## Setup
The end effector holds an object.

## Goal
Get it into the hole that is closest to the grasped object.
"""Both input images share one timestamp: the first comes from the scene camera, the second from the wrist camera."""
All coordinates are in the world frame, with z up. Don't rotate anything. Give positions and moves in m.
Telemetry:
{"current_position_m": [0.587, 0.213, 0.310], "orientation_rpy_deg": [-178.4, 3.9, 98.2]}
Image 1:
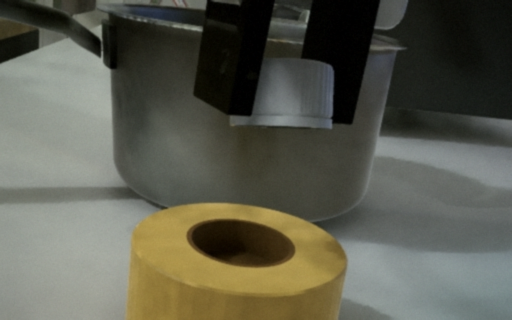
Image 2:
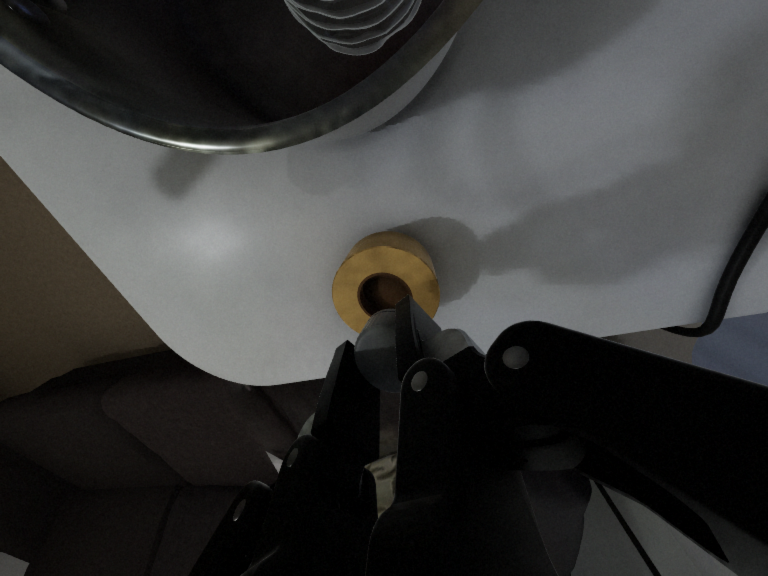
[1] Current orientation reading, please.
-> [-178.4, 3.9, 98.2]
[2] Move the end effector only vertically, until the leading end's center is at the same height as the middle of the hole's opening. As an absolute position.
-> [0.587, 0.213, 0.275]
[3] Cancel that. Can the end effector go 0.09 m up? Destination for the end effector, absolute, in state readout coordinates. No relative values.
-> [0.587, 0.213, 0.400]
